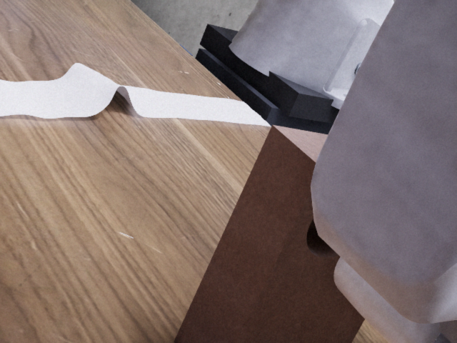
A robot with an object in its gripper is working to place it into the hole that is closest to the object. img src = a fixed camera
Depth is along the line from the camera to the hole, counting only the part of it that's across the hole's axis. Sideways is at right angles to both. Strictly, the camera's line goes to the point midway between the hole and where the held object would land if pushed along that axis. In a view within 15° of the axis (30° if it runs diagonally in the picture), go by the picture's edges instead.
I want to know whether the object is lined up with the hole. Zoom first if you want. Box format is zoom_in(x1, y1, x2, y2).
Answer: zoom_in(197, 83, 457, 343)
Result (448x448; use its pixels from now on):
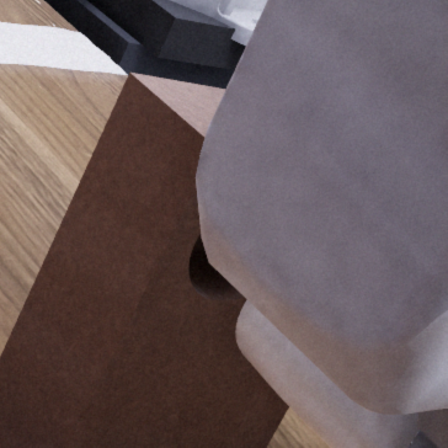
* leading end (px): [292, 305]
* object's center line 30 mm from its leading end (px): [389, 399]
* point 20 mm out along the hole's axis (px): [307, 298]
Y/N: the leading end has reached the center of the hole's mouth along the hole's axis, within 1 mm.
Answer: no
